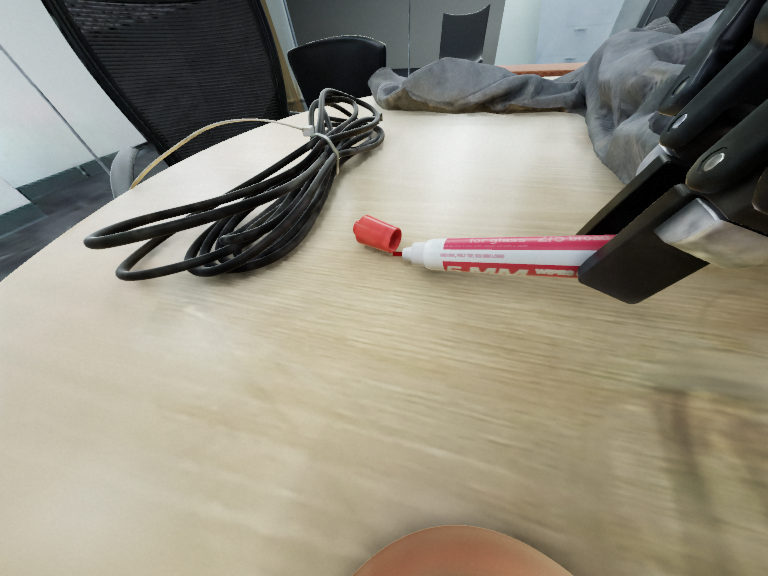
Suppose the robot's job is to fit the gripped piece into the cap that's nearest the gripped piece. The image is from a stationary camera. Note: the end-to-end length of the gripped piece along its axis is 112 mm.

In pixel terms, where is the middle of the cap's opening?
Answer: (395, 240)
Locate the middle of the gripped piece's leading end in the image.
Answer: (393, 253)
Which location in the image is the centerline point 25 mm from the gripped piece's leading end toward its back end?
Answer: (435, 254)
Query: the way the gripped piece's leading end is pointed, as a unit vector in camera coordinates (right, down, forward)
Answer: [-0.87, -0.09, 0.49]
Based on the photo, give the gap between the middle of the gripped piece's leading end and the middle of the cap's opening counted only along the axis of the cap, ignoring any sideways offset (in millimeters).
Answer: 3.7
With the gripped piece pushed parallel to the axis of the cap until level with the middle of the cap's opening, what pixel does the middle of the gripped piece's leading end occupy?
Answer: (388, 251)
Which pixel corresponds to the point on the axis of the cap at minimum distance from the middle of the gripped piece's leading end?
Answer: (400, 242)
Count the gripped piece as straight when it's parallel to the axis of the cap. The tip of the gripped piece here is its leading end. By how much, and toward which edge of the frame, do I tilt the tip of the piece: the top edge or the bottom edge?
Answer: 18° toward the top edge
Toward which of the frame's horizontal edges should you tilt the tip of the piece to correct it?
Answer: Toward the top edge
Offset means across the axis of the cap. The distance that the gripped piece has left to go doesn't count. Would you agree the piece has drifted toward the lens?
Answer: Yes
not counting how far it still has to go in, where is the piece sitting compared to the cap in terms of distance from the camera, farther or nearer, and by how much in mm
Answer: nearer, 3.3 mm
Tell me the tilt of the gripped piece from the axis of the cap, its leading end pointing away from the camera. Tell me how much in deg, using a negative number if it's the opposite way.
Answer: +2
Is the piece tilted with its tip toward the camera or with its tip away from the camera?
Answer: It's tilted 2° with its tip away from the camera.
